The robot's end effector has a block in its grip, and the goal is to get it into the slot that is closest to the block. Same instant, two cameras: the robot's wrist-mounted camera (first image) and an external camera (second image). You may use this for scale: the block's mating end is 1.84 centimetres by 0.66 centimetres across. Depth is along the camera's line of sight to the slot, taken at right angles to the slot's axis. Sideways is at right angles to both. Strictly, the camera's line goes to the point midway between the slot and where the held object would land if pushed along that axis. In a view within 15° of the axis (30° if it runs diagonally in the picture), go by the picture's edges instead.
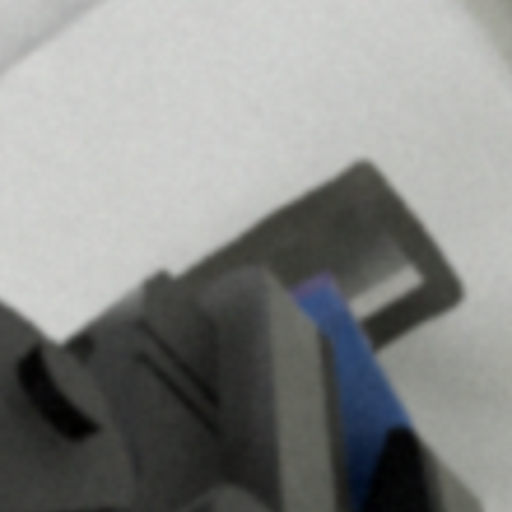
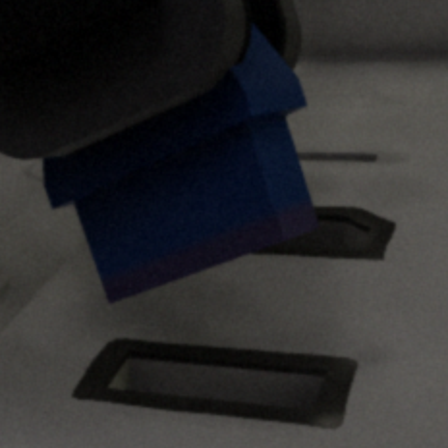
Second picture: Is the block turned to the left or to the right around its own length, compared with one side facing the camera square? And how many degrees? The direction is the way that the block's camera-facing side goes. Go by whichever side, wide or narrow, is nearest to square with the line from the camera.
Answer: Left, 31°
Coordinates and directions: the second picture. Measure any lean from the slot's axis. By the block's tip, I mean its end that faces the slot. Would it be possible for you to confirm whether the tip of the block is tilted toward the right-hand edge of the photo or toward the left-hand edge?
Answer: It is tilted toward the right-hand edge.
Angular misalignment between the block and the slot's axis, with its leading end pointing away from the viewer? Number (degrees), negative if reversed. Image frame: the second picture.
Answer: -23
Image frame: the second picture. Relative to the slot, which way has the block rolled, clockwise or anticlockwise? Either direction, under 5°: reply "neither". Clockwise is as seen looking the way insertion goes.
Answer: Clockwise
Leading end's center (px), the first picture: [231, 367]
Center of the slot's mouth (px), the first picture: [298, 299]
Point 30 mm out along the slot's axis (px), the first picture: [99, 501]
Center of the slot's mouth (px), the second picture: [213, 378]
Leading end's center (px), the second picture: [210, 267]
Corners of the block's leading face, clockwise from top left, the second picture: [108, 304], [148, 289], [320, 227], [285, 241]
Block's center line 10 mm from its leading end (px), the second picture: [172, 155]
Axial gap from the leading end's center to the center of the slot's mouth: 11 mm
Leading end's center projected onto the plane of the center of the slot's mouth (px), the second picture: [212, 378]
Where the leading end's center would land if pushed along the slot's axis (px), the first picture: [299, 299]
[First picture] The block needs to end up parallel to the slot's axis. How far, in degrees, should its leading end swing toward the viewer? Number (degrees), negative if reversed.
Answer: 20
